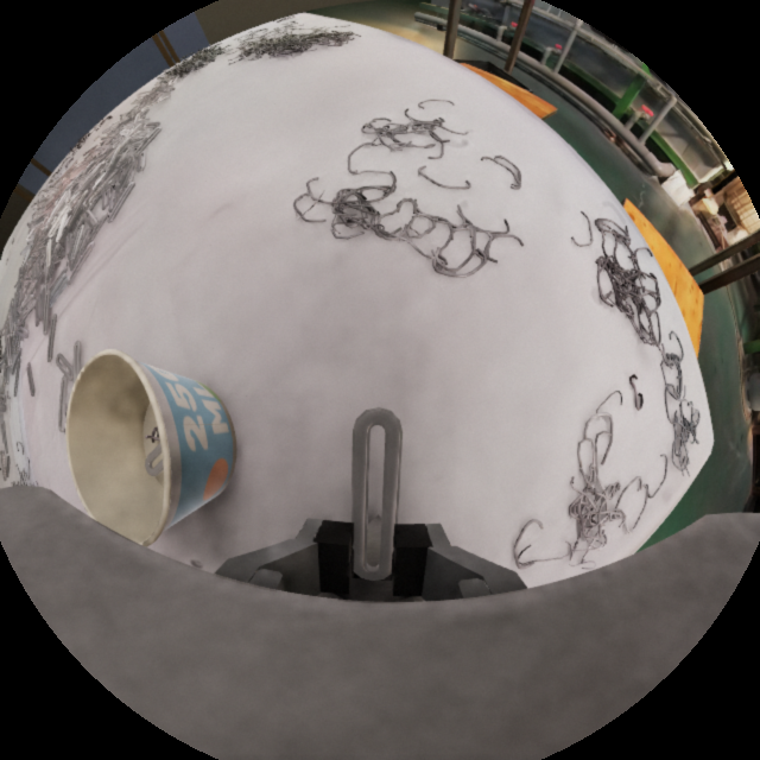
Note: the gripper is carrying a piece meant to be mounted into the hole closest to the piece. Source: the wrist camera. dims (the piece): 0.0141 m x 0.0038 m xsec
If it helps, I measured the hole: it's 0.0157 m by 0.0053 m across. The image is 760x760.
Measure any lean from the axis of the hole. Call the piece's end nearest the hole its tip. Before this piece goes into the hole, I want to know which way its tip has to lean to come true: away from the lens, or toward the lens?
Toward the lens
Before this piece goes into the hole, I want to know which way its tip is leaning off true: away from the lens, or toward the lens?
Away from the lens
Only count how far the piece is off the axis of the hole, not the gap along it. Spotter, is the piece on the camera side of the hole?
Yes
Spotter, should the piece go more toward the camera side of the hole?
No
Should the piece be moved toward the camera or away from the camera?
away from the camera
